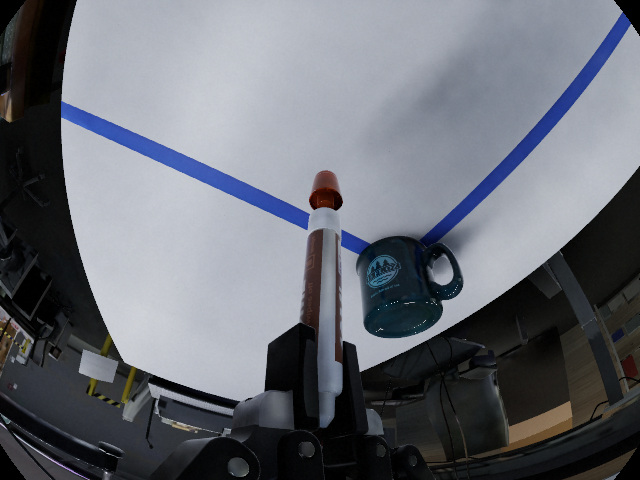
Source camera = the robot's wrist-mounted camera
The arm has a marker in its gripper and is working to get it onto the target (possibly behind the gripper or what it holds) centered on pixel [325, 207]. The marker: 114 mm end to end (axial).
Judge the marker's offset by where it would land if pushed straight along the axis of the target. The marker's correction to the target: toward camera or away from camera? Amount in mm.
Toward camera, 8.2 mm.
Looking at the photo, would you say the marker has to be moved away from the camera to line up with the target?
No
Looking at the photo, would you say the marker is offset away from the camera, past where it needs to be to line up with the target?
Yes
